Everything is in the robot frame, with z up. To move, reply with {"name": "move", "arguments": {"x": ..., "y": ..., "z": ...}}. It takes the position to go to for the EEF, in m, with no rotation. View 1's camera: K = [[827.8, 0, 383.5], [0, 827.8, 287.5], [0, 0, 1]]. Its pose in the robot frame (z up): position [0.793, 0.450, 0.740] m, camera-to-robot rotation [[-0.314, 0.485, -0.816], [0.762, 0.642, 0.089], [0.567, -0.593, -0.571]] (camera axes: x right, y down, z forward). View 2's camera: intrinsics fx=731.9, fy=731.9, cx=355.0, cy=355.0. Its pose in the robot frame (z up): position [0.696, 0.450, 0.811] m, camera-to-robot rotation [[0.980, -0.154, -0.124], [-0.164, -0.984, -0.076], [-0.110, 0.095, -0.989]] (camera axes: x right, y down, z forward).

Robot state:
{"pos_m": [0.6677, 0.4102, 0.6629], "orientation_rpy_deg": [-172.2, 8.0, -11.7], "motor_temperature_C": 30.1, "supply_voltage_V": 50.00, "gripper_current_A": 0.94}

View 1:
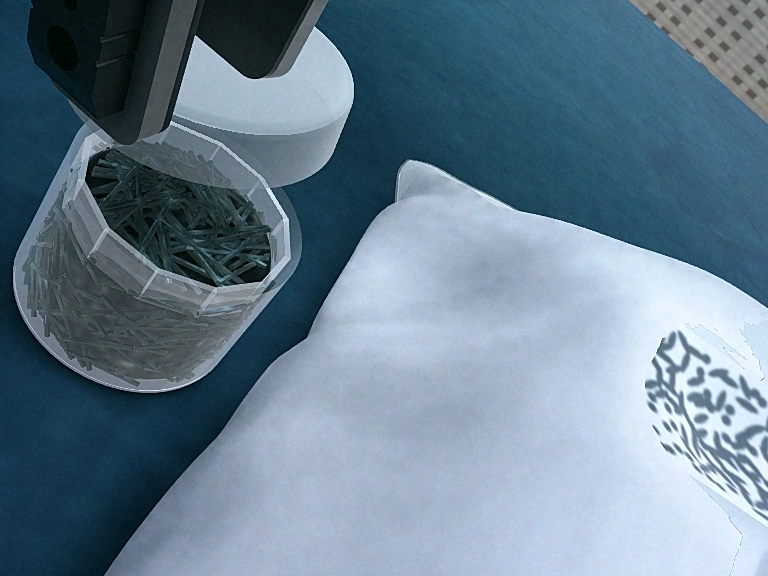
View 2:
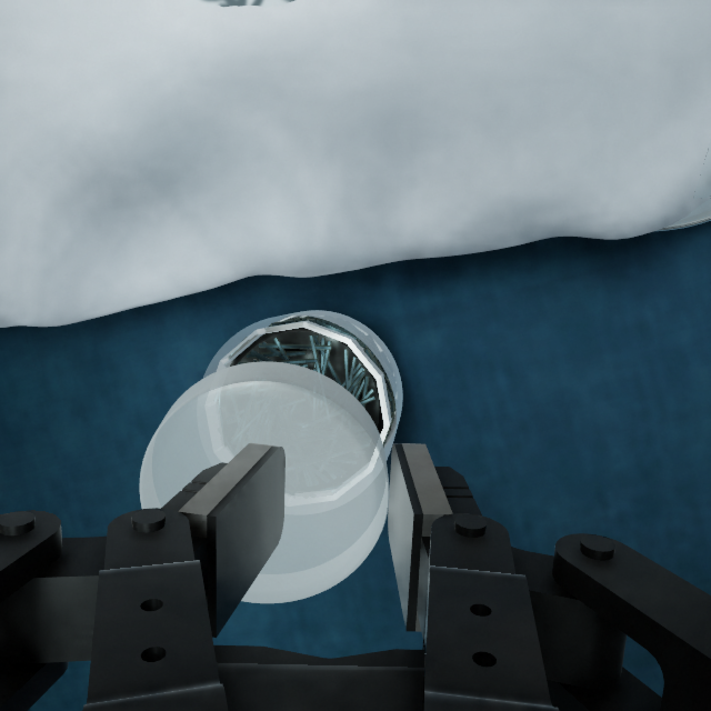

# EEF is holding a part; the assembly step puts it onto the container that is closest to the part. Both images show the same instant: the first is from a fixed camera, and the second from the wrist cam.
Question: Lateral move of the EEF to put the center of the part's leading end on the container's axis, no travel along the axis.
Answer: {"name": "move", "arguments": {"x": 0.6719, "y": 0.4197, "z": 0.6629}}
